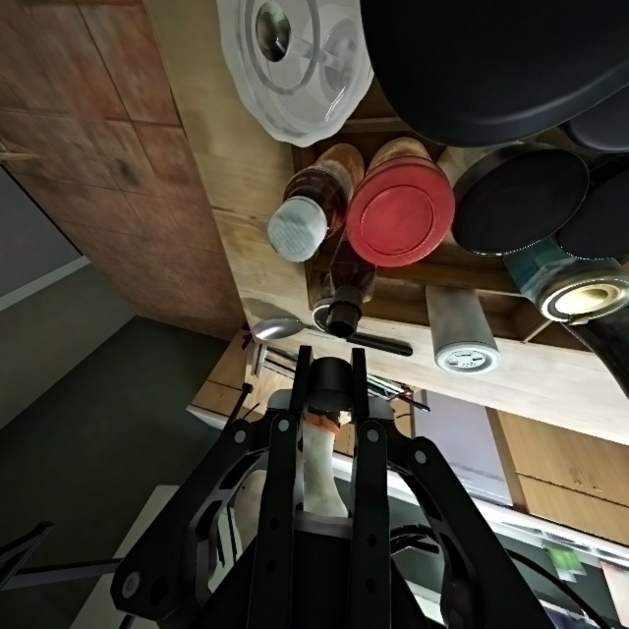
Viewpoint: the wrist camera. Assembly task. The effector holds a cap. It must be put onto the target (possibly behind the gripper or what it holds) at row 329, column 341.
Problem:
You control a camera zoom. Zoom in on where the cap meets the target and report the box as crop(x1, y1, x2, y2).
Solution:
crop(260, 300, 380, 420)
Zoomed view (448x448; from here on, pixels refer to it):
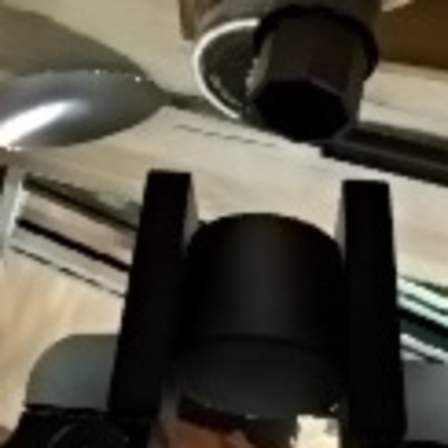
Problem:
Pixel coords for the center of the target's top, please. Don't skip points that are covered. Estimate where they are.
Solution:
(301, 110)
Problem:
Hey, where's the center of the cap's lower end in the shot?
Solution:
(264, 259)
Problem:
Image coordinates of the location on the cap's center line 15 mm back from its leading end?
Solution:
(259, 348)
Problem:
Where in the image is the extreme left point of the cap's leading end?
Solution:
(185, 248)
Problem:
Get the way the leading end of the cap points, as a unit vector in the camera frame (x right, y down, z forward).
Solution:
[0.11, -0.68, 0.72]
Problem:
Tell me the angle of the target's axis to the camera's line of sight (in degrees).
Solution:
52
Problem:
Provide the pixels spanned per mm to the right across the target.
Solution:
5.3
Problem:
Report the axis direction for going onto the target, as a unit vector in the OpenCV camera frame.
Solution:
[0.27, -0.72, 0.64]
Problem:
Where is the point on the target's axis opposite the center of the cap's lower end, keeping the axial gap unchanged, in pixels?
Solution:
(265, 260)
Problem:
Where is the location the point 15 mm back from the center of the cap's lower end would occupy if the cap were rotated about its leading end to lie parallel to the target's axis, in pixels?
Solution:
(243, 348)
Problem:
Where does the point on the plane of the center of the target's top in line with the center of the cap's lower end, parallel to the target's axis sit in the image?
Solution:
(300, 109)
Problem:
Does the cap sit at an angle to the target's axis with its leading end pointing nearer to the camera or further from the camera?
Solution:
further
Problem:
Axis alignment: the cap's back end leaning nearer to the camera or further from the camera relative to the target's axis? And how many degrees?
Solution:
5 degrees nearer
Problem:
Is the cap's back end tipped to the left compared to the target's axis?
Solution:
no
